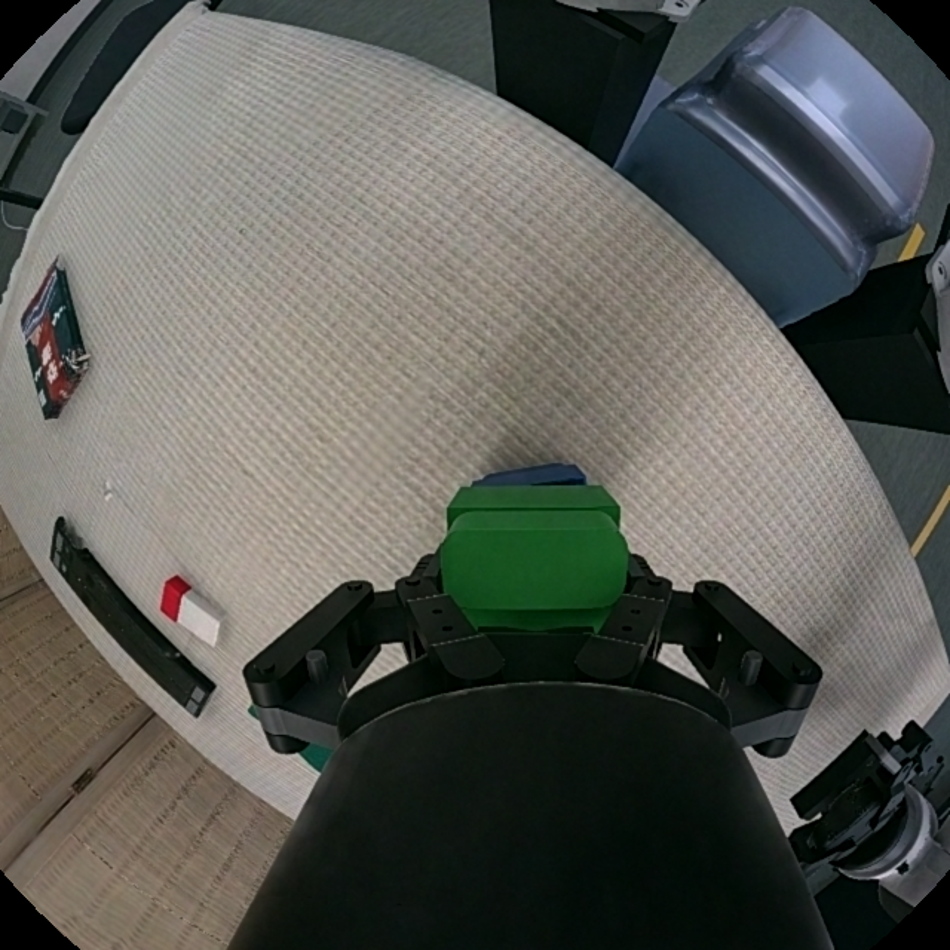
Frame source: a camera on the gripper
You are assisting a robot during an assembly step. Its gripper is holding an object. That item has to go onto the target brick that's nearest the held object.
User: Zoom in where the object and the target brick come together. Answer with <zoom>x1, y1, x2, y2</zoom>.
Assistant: <zoom>380, 410, 640, 670</zoom>
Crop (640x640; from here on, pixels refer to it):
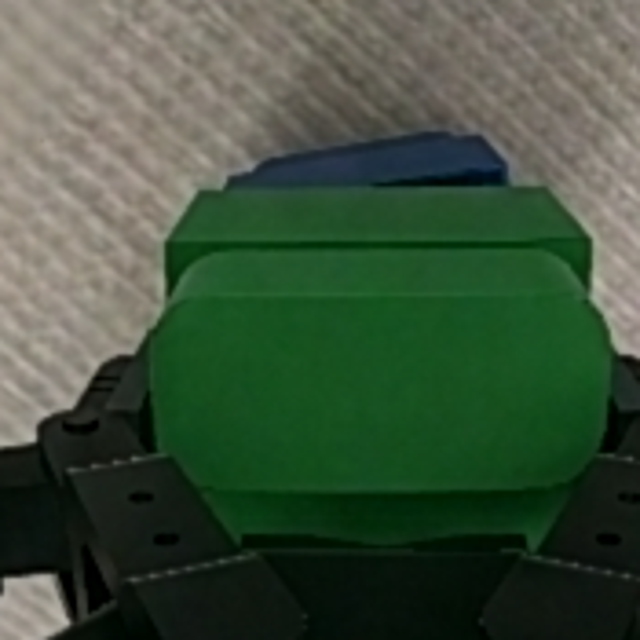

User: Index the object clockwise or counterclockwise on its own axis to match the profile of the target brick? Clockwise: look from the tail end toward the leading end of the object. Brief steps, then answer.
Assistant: Across its leading end, its midline runs from (204,352) to (540,350)
Matched to the target brick, that would run from (207,375) to (539,326)
So it's rolled about 9° clockwise
Answer: Counterclockwise

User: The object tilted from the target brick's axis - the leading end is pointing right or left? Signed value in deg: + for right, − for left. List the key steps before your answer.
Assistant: Leading end at (372,352)
50 mm back along its center line: (378,480)
If it were straight, that would be at (386,479)
The difference has a component of 8.1 px left
At about 7.12 px/mm, that's 8.1 / 7.12 = 1.1 mm
Its tail end leans asin(1.1 / 50) = 1° that way, so its leading end points right
Answer: +1

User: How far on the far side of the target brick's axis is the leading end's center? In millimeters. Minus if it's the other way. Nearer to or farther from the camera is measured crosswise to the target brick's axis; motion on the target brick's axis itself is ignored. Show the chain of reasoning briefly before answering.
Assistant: Leading end at (372,352), target brick at (381,325)
Gap along the axis ≈ 31.9 mm
Pushed straight on, it lands at (366,298)
Its miss has a component of 28.2 px to the near side
Scale that way ≈ 4.39 px/mm
Offset = 28.2 / 4.39 = 6.4 mm
Answer: -6.4
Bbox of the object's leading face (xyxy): [197, 185, 547, 498]
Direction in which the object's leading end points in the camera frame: [0.11, -0.19, 0.98]
